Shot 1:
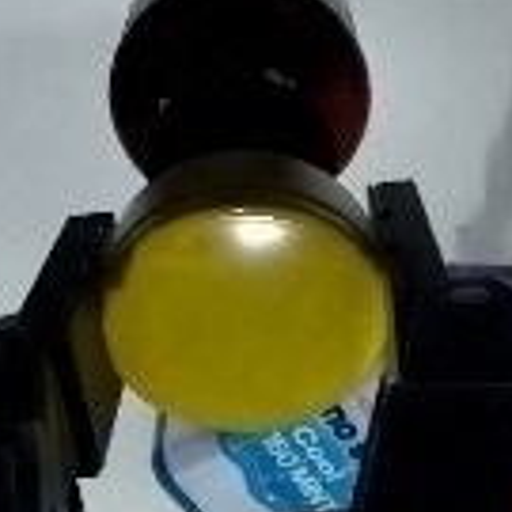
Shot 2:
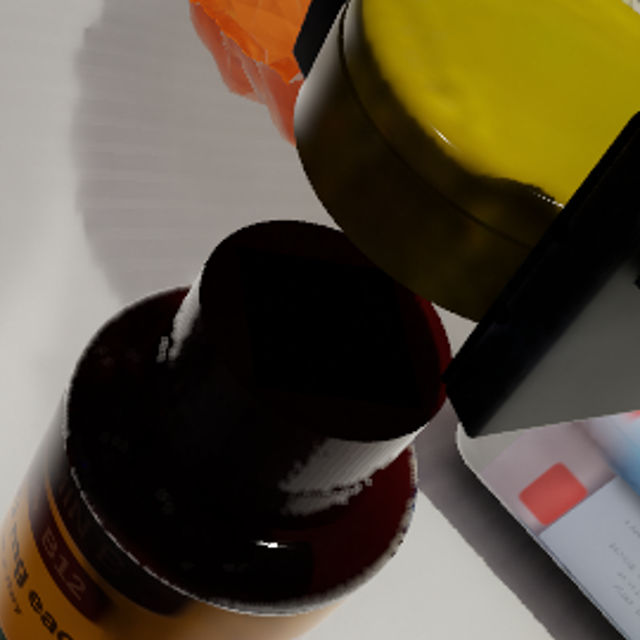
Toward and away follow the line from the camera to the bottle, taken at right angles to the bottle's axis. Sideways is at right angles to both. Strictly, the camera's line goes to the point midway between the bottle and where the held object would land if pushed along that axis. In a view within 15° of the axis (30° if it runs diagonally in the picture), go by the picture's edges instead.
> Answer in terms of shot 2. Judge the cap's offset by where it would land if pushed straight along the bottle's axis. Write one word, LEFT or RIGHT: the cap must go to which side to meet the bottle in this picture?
LEFT
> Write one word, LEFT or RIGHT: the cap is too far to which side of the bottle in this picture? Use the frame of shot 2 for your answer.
RIGHT
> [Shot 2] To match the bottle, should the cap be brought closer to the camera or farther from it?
Closer
